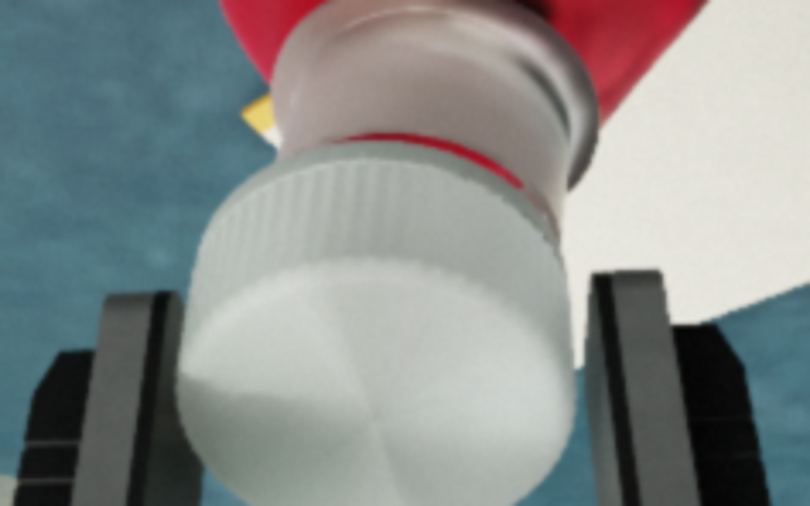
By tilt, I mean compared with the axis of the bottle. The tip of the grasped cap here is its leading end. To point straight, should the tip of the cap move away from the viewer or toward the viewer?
toward
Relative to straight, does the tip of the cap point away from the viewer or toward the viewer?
away
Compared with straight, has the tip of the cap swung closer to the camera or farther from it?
farther
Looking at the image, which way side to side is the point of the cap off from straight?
Left
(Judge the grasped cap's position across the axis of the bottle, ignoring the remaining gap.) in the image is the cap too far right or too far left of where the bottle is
too far left
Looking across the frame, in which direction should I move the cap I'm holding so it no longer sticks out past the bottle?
To the right.
